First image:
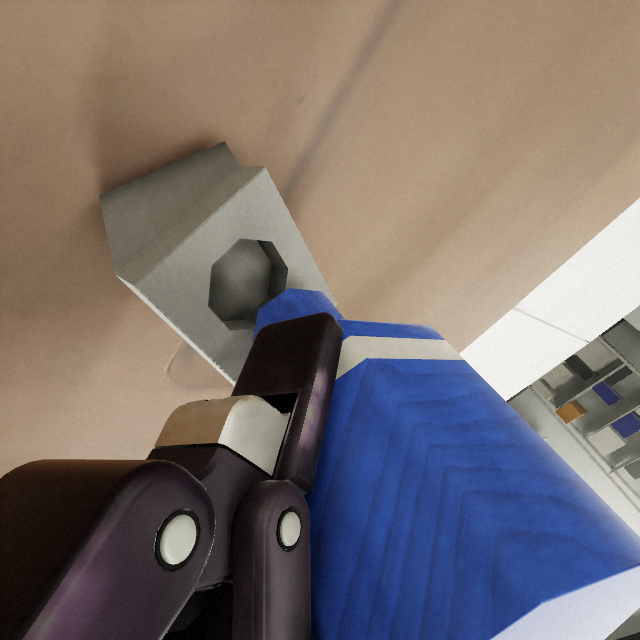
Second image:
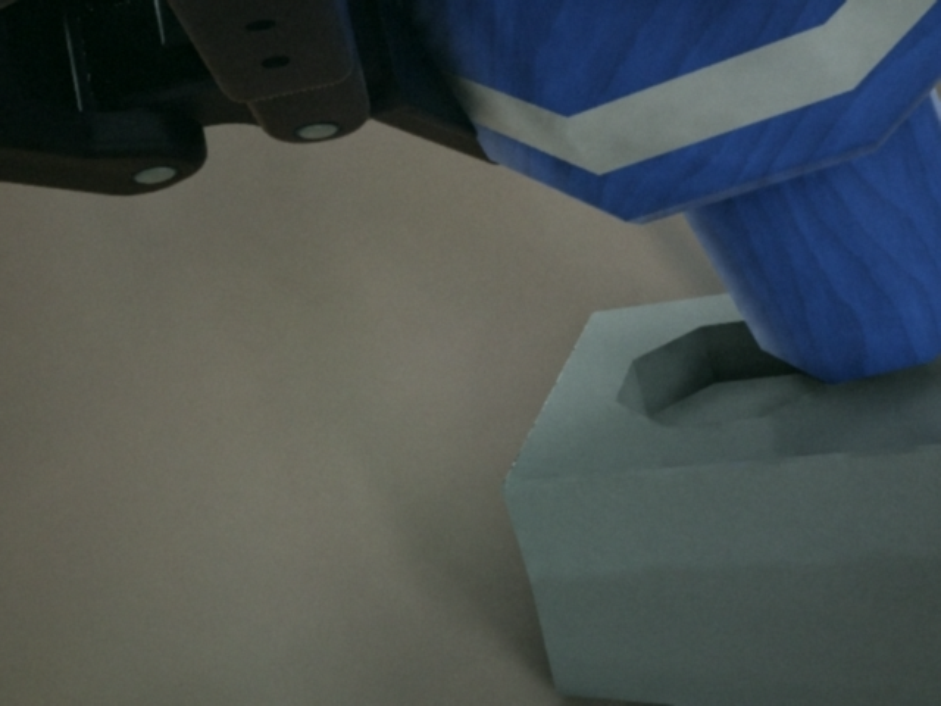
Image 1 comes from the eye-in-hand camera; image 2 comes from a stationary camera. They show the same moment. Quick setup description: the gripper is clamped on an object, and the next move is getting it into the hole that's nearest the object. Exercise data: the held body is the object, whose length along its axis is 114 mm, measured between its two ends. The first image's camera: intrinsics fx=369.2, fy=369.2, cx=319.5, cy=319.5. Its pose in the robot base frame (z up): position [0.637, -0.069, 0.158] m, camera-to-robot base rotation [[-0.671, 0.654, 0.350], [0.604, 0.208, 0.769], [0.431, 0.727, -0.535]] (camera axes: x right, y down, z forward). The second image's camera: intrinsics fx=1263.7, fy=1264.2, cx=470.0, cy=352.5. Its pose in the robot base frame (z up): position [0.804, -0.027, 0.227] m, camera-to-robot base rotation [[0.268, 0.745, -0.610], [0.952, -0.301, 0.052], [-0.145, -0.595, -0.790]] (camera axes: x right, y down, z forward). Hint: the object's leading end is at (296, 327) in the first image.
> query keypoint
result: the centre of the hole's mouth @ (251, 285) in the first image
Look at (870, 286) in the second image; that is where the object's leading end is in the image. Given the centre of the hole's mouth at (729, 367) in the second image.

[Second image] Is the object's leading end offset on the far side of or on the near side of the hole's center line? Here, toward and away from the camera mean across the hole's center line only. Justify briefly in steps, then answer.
The second image: leading end at (870, 286), hole at (729, 367)
The first image: leading end at (296, 327), hole at (251, 285)
Let g be the gap along the axis, d the offset away from the second image's camera, and s the offset to the right in the second image
s ≈ 22.9 mm
In the second image it looks 7.4 mm out along the axis: 0.9 g + 0.43 d - 0.03 s = 7.4
In the first image it looks 8.9 mm across the axis (down is positive): -0.95 d + 0.3 s = 8.9
Solving: g = 10.0 mm, d = -2.1 mm
Answer: Near side
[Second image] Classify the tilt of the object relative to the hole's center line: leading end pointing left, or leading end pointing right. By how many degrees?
11° right
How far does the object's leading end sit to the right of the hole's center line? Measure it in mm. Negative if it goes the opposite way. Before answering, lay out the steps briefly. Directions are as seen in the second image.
Leading end at (870, 286), hole at (729, 367)
Gap along the axis ≈ 9.9 mm
Pushed straight in, it lands at (880, 345)
Its miss has a component of 152.6 px right
Scale that way ≈ 6.67 px/mm
Offset = 152.6 / 6.67 = 22.9 mm
Answer: 22.9
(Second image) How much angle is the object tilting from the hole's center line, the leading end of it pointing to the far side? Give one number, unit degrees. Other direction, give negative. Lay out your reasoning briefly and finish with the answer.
If it were straight, the object would be seen about 67° from end-on
It's seen about 44° from end-on
Its tail end leans 67 - 44 = 23° to the near side, so its leading end points to the far side
Answer: 23
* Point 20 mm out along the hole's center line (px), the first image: (284, 299)
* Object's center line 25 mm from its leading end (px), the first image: (316, 362)
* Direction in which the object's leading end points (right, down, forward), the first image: [-0.33, -0.48, 0.81]
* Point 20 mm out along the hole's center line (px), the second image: (702, 251)
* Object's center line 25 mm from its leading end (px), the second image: (816, 170)
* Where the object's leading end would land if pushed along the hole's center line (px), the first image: (280, 320)
